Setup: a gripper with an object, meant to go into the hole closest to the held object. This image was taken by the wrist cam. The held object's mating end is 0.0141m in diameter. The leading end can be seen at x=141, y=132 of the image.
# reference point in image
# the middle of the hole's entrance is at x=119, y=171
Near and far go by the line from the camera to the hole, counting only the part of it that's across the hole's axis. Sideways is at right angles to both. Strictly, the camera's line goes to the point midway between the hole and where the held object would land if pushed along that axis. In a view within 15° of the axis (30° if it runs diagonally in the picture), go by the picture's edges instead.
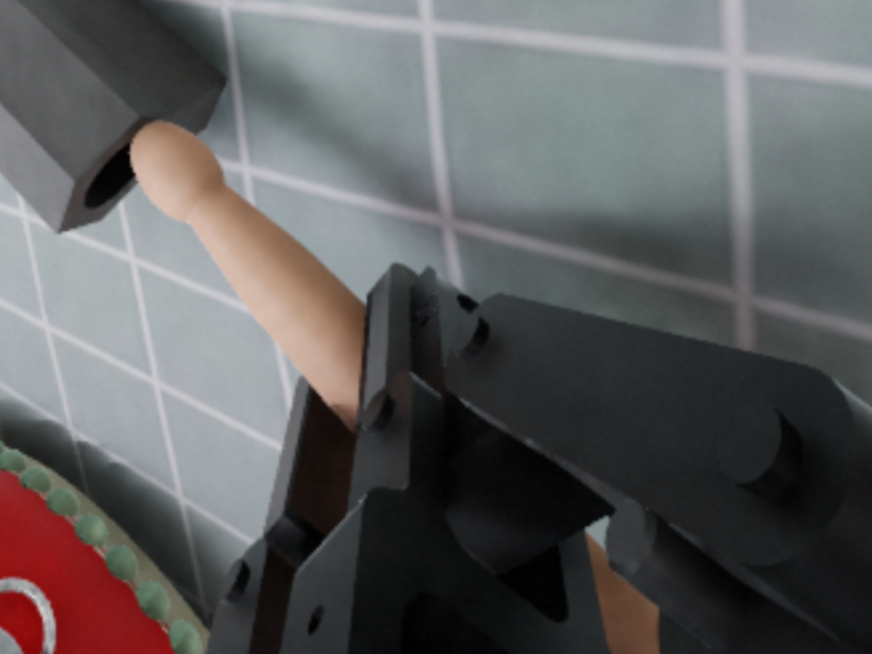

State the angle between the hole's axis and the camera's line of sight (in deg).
71°

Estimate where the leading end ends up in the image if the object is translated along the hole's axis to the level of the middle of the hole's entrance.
x=137, y=128

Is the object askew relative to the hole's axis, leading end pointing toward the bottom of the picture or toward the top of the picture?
Up

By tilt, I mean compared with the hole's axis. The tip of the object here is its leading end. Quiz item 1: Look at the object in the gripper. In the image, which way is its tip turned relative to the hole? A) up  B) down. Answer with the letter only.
A

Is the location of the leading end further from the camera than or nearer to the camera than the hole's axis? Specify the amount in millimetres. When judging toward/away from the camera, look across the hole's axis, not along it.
Nearer, 9 mm

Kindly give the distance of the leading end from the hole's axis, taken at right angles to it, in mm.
12 mm
